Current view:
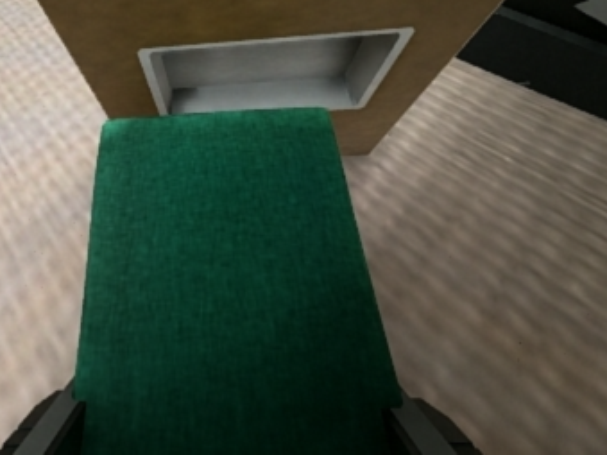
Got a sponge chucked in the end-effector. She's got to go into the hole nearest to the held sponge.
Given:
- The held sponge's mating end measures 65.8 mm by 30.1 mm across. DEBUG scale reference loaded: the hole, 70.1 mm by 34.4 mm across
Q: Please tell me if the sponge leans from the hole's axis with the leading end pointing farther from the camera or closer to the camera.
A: closer

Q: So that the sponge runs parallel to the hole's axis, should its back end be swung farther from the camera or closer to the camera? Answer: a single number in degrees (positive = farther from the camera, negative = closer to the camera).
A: -6

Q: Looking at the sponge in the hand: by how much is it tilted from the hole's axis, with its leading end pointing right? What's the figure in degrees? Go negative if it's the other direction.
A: +1
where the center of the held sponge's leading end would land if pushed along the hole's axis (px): (211, 103)

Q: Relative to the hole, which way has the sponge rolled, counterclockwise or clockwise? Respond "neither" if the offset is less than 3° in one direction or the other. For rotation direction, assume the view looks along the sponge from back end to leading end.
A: neither

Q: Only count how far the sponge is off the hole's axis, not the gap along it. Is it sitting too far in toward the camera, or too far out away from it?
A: Too far out away from it

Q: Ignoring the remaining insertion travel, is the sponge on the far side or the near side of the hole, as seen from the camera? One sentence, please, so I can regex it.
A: It is on the far side.
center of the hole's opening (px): (264, 82)
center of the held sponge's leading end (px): (213, 131)
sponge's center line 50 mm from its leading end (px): (223, 311)
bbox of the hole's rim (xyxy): [147, 32, 402, 118]

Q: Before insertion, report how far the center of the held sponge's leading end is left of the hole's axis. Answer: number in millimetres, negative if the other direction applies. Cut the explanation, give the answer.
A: +18.8

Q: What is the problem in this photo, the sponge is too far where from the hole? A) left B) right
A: A

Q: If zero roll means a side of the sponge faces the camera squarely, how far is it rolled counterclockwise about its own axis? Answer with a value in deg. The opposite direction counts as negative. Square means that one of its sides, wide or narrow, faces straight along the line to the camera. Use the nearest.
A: +2
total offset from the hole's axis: 20.3 mm
